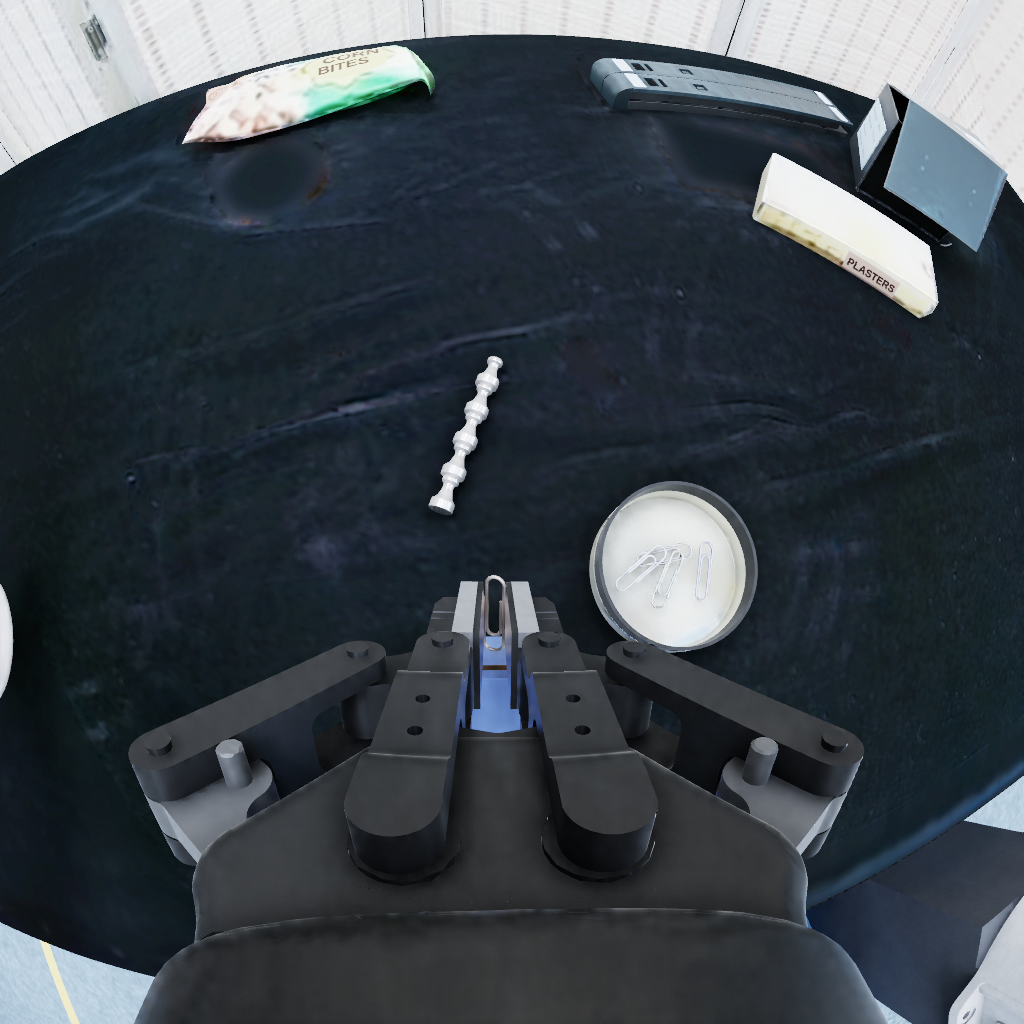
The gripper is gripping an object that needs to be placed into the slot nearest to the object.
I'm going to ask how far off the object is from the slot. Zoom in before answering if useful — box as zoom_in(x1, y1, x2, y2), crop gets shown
zoom_in(410, 530, 570, 690)
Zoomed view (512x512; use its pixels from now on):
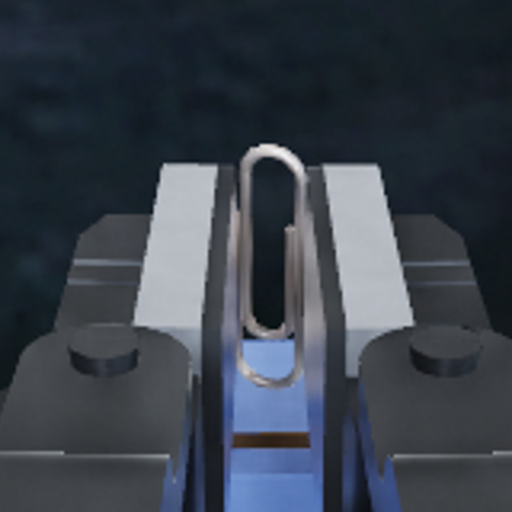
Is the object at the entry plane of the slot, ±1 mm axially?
no
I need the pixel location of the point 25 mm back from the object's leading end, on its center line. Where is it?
[268, 176]
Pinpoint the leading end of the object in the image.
[267, 388]
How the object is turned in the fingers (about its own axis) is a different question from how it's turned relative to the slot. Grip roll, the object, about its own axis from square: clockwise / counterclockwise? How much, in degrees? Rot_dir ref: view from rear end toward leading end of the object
clockwise, 20.4°
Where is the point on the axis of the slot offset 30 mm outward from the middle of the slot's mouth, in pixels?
[272, 173]
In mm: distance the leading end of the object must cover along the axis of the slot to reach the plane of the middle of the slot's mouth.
8 mm
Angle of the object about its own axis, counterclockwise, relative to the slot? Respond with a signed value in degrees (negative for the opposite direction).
-21.4
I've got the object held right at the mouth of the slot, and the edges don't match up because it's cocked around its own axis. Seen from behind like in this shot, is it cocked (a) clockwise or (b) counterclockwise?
a
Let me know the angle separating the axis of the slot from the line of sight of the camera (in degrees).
60.1°
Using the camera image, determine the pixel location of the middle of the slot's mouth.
[271, 440]
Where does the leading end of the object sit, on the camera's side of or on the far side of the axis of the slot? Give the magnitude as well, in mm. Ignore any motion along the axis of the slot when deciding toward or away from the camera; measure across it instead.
camera's side, 3 mm
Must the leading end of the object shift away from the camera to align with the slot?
yes
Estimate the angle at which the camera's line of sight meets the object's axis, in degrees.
52.2°
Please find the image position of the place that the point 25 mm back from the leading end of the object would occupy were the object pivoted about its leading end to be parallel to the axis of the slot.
[268, 156]
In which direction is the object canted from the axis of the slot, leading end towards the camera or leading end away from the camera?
away
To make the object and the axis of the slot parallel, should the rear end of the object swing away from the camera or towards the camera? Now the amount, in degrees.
away, 9.6°
